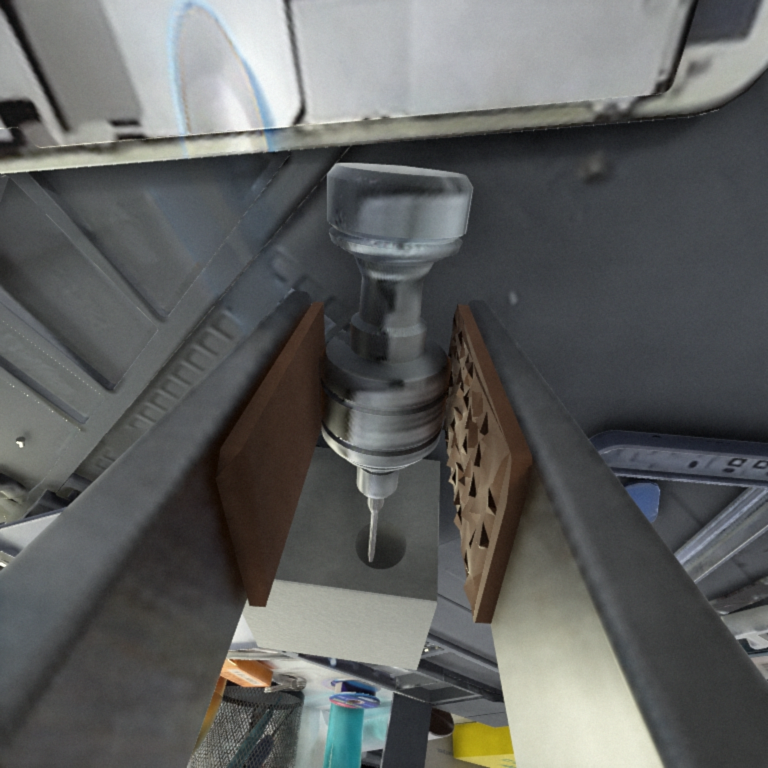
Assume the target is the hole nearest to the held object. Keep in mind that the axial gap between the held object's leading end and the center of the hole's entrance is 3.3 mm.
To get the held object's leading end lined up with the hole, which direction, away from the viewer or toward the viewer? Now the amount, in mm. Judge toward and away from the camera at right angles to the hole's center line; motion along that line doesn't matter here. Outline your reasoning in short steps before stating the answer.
Leading end at (370, 561), hole at (380, 544)
Gap along the axis ≈ 3.3 mm
Pushed straight in, it lands at (370, 566)
Its miss has a component of 23.4 px toward the viewer
Scale that way ≈ 3.54 px/mm
Offset = 23.4 / 3.54 = 6.6 mm
Answer: away, 6.6 mm
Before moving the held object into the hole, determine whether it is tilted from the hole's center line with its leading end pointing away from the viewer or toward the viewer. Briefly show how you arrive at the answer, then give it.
Leading end at (370, 561)
50 mm back along its center line: (383, 400)
If it were straight, that would be at (375, 434)
The difference has a component of 38.2 px away from the viewer
At about 3.75 px/mm, that's 38.2 / 3.75 = 10.2 mm
Its back end leans asin(10.2 / 50) = 12° that way, so its leading end points toward the viewer
Answer: toward
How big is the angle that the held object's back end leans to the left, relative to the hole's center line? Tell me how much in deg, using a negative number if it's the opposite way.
-1
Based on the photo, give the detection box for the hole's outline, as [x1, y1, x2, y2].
[355, 521, 406, 569]
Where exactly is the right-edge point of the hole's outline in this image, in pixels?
(406, 545)
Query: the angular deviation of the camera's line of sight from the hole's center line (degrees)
27°
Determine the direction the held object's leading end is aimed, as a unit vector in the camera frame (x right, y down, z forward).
[-0.07, 0.86, 0.50]
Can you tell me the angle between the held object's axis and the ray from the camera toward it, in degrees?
37°
